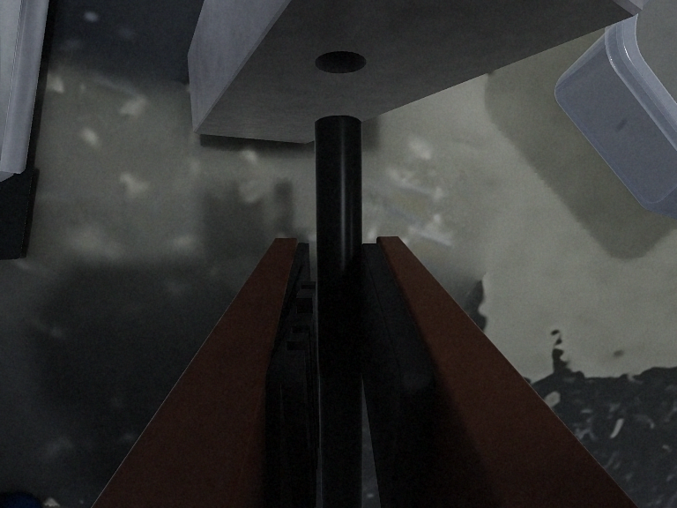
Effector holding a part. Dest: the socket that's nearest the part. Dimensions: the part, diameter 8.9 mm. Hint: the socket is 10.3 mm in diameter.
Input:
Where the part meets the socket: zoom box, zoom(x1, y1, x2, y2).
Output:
zoom(70, 0, 480, 410)
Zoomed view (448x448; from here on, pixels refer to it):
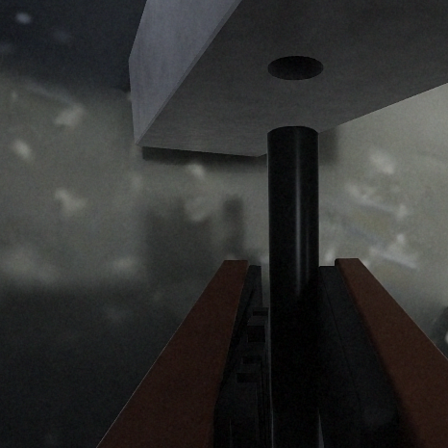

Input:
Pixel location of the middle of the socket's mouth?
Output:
[295, 69]

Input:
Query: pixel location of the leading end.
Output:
[292, 132]

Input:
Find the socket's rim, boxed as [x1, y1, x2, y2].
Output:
[267, 55, 323, 80]

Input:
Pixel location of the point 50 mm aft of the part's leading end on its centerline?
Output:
[295, 408]

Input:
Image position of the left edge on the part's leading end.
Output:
[266, 132]

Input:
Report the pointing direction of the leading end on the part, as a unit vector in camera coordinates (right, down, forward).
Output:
[-0.01, -0.99, -0.12]

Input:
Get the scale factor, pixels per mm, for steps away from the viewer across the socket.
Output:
2.3

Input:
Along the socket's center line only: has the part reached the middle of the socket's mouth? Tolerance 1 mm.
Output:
no

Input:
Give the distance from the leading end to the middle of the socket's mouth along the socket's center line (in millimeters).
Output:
12.4 mm

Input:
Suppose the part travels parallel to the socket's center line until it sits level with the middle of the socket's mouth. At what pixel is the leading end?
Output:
[291, 53]

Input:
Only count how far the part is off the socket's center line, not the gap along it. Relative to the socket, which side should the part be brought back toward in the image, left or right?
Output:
Right

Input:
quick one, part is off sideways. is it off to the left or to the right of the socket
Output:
to the left

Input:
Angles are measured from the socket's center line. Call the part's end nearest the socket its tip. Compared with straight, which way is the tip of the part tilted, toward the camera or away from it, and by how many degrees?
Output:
Away from the camera, 1.6°

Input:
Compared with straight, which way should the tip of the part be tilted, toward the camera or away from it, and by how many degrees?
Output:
Toward the camera, 1.6°

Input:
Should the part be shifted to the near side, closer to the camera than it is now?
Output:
No

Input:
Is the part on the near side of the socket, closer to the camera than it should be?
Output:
Yes
